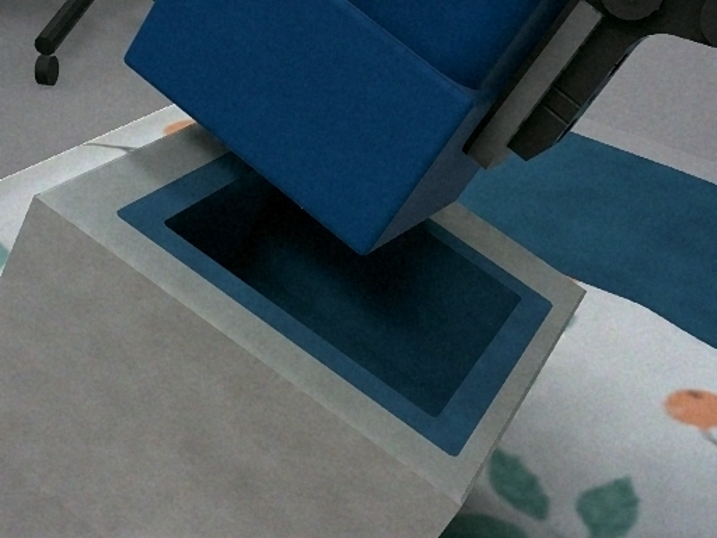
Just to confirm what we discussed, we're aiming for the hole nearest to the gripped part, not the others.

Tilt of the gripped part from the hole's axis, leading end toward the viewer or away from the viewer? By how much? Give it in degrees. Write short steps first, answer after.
If it were straight, the gripped part would be seen about 65° from end-on
It's seen about 71° from end-on
Its tail end leans 71 - 65 = 6° away from the viewer, so its leading end points toward the viewer
Final answer: 6° toward

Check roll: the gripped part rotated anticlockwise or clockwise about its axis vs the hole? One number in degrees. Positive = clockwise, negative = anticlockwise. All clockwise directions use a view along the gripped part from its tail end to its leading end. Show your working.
Across its leading end, its midline runs from [194, 52] to [413, 228]
Matched to the hole, that would run from [191, 53] to [415, 227]
So it's rolled about 3° clockwise
Final answer: 3

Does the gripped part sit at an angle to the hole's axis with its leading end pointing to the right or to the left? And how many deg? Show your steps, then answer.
Leading end at [302, 139]
30 mm back along its center line: [376, 25]
If it were straight, that would be at [364, 22]
The difference has a component of 11.4 px to the right
At about 4.84 px/mm, that's 11.4 / 4.84 = 2.4 mm
Its tail end leans asin(2.4 / 30) = 5° that way, so its leading end points to the left
Final answer: 5° left

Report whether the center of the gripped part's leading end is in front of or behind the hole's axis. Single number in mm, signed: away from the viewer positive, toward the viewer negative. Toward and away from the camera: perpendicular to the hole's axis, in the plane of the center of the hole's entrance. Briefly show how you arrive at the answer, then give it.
Leading end at [302, 139], hole at [359, 263]
Gap along the axis ≈ 10.8 mm
Pushed straight in, it lands at [281, 178]
Its miss has a component of 36.0 px away from the viewer
Scale that way ≈ 2.13 px/mm
Offset = 36.0 / 2.13 = 16.9 mm
Final answer: 16.9
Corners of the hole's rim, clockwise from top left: [161, 222], [299, 143], [522, 297], [435, 419]
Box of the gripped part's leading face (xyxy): [118, 45, 454, 260]
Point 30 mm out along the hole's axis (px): [427, 150]
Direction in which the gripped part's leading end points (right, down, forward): [-0.54, 0.75, 0.39]
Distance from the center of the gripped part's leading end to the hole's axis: 29.2 mm
